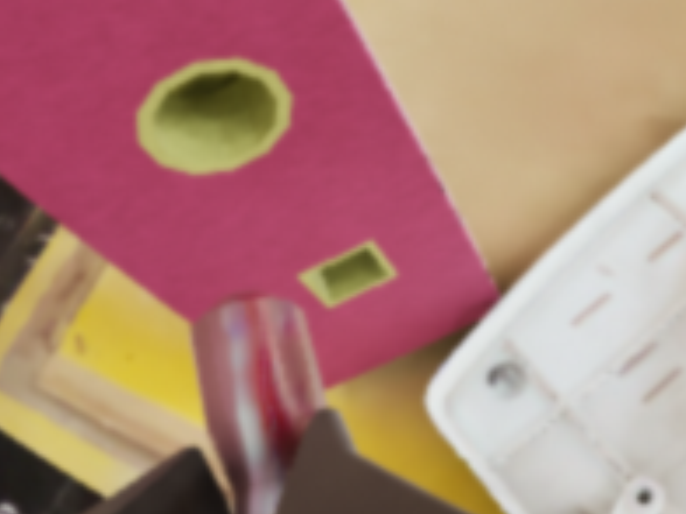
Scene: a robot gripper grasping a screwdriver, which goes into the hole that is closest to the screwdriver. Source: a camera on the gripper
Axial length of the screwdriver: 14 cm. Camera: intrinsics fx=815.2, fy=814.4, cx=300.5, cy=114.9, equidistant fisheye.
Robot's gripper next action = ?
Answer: Tilt the screwdriver's back end 2 degrees right and 5 degrees closer to the camera, pivoting on its leading end. Move the screwdriver 3.9 mm right and 10.0 mm closer to the camera. Then push it straight in.
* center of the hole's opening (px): (215, 119)
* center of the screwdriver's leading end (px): (242, 306)
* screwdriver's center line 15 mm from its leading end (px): (258, 382)
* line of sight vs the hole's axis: 45 degrees
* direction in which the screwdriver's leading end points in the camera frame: [-0.22, -0.75, 0.62]
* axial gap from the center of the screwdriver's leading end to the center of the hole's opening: 37.6 mm
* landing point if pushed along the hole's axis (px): (205, 156)
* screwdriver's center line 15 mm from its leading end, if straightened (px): (260, 378)
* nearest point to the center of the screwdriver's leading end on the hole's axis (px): (255, 271)
